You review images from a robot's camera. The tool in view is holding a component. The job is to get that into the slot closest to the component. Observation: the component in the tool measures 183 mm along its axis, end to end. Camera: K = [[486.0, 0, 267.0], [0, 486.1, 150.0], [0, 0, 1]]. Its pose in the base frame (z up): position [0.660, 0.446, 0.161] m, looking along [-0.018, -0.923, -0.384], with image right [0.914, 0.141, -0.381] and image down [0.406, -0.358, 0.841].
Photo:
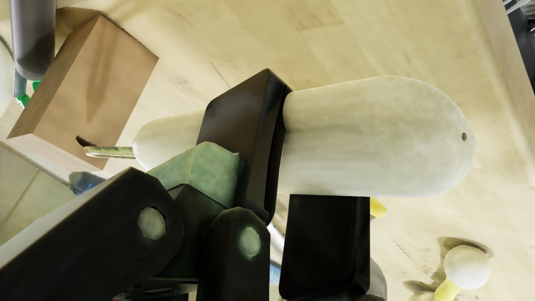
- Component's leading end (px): (87, 154)
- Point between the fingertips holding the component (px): (291, 129)
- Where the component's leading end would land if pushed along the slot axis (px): (80, 155)

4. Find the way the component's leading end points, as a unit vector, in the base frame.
[-0.60, -0.80, -0.01]

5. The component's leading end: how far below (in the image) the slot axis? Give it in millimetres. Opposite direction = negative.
5.4

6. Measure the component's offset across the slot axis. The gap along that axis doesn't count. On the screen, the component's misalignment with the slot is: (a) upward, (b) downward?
(b) downward

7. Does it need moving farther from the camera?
Yes.

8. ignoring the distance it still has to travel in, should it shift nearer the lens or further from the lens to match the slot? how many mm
further from the lens, 3.0 mm

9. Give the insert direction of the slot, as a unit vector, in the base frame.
[-0.60, -0.80, 0.00]

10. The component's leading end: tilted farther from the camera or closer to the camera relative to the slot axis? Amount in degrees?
0°
